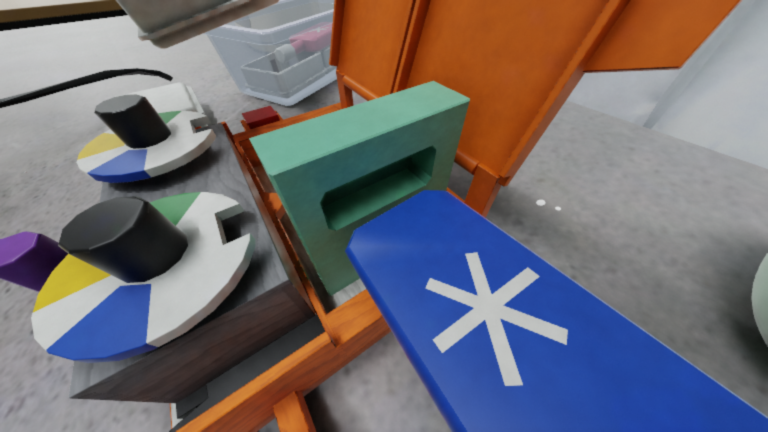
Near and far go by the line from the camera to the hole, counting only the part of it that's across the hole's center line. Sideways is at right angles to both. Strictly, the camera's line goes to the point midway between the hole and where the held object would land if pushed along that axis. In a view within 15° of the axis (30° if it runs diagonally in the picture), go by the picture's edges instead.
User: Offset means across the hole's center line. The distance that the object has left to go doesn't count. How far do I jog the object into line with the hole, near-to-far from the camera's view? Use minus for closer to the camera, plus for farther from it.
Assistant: -6.1 mm
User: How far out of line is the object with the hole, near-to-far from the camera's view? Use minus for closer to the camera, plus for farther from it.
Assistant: +6.1 mm
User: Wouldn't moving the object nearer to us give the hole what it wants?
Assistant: Yes
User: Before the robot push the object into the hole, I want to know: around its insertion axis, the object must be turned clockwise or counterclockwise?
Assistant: Clockwise
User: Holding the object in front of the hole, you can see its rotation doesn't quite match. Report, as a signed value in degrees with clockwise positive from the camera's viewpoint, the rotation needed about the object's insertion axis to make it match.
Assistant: +7 degrees
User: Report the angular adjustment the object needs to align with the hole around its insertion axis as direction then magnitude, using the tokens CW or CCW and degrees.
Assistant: CW 7
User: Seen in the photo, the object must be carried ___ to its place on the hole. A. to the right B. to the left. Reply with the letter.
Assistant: A
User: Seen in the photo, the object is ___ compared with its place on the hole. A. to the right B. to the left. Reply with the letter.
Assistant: B
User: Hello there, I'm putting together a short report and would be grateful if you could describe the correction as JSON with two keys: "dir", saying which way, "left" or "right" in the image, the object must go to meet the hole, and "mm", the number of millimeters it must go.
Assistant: {"dir": "right", "mm": 5.4}
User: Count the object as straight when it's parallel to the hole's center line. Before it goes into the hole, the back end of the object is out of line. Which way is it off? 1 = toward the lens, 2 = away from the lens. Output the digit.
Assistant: 1
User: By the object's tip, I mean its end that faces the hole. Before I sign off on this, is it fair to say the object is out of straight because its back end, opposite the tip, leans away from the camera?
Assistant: No
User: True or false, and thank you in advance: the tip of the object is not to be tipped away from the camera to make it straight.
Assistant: True
